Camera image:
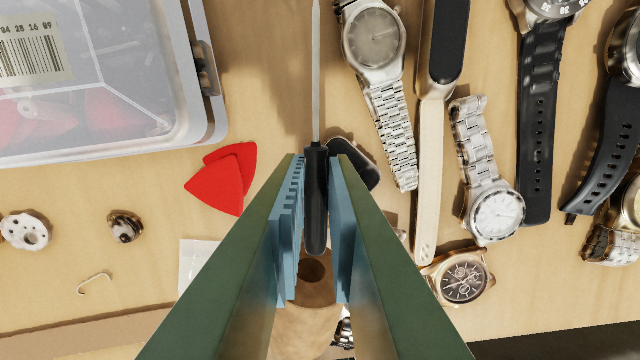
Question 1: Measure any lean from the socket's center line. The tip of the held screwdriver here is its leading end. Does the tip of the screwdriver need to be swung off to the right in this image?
No.
